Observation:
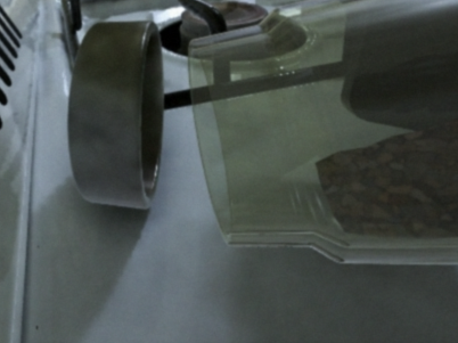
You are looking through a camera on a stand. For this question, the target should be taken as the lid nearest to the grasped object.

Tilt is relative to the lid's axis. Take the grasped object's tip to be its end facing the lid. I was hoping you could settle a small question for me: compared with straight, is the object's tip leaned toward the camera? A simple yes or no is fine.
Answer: No

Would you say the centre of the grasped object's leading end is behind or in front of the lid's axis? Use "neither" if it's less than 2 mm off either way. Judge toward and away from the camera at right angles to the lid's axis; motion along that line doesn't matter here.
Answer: In front

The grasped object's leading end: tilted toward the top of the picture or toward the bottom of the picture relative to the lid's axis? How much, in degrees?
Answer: Down, 11 deg

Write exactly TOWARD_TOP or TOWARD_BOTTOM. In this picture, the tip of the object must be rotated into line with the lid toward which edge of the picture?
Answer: TOWARD_TOP

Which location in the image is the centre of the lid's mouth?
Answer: [154, 112]

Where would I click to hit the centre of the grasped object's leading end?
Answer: [211, 136]

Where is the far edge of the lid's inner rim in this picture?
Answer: [162, 114]

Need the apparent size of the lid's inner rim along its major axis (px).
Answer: 166 px

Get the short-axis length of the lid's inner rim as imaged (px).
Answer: 21 px

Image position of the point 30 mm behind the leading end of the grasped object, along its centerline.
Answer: [403, 112]

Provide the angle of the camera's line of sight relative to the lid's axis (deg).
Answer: 83 deg

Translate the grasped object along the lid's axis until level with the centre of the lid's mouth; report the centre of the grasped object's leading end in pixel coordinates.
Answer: [146, 131]

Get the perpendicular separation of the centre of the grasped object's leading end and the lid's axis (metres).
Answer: 0.0128 m
